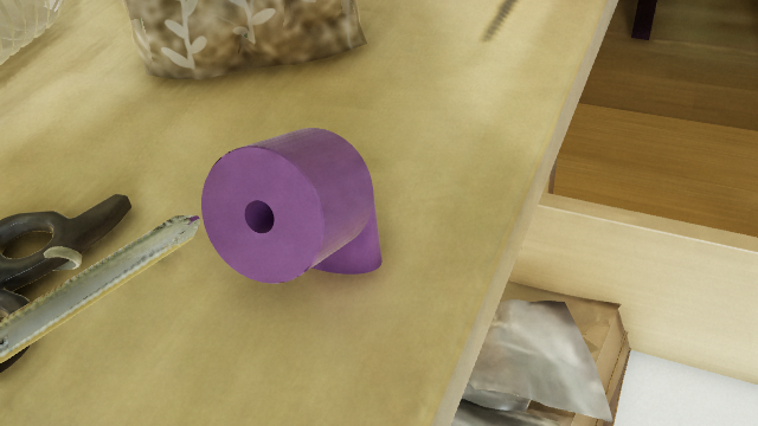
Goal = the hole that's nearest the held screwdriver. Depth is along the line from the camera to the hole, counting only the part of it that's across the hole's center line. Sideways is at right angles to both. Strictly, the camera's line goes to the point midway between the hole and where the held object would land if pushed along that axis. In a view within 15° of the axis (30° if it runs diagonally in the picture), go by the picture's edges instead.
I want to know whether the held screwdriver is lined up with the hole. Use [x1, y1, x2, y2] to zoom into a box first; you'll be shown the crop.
[70, 50, 370, 350]
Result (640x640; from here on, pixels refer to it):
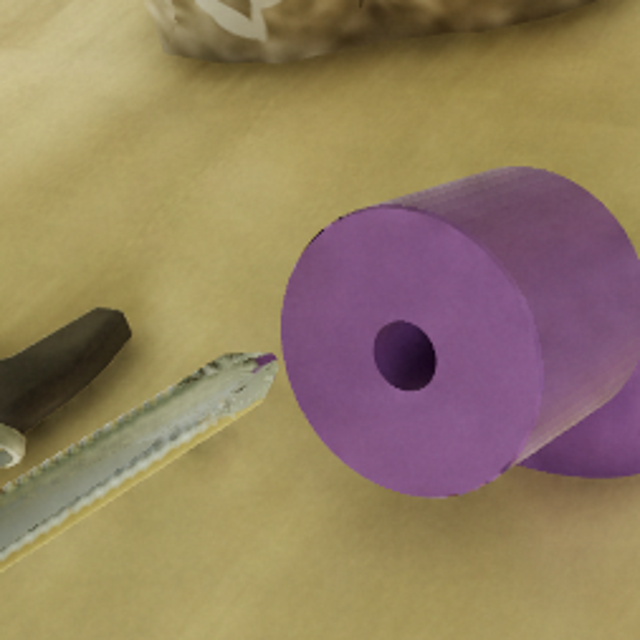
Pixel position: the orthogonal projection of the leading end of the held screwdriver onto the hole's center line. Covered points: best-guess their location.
[299, 406]
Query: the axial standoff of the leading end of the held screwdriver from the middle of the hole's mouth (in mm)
19.5
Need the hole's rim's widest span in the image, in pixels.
73
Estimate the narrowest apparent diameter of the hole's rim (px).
60
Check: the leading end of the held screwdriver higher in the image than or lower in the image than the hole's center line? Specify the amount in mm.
5.4 mm higher
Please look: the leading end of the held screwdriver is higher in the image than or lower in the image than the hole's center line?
higher
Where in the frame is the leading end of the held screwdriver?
[270, 361]
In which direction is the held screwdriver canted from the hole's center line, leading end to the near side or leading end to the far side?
near side
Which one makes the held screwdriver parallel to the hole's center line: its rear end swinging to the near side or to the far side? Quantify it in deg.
12° to the near side
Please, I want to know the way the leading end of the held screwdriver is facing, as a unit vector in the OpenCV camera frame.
[0.49, -0.43, 0.76]
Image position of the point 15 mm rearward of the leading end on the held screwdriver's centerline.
[158, 431]
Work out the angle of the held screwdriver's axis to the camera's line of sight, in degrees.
53
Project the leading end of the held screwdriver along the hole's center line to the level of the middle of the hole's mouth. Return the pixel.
[378, 315]
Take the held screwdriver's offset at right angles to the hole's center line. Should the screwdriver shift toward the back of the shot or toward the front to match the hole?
Toward the front
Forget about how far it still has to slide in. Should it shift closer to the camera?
Yes
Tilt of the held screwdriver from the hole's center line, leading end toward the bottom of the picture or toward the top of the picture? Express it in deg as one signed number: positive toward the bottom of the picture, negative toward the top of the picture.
-7
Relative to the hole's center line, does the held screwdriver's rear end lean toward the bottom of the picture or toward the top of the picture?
down
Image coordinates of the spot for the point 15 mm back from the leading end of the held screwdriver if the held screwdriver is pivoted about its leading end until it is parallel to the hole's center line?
[168, 404]
